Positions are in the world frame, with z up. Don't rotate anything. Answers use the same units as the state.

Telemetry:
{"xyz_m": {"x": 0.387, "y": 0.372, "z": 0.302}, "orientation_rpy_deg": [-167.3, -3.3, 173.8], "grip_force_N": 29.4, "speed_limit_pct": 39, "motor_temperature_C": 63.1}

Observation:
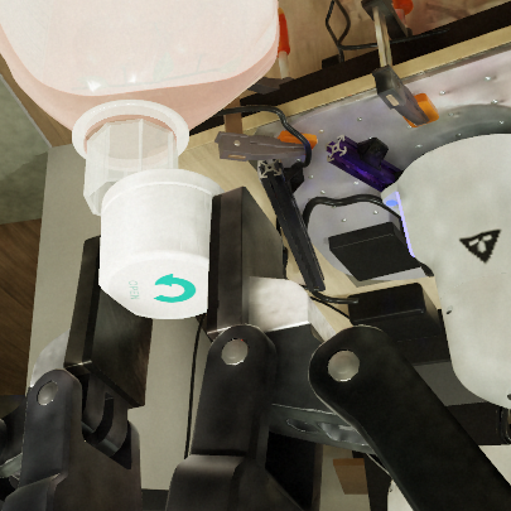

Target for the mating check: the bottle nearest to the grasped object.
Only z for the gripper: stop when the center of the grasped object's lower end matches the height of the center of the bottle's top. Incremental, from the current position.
{"x": 0.000, "y": 0.000, "z": -0.008}
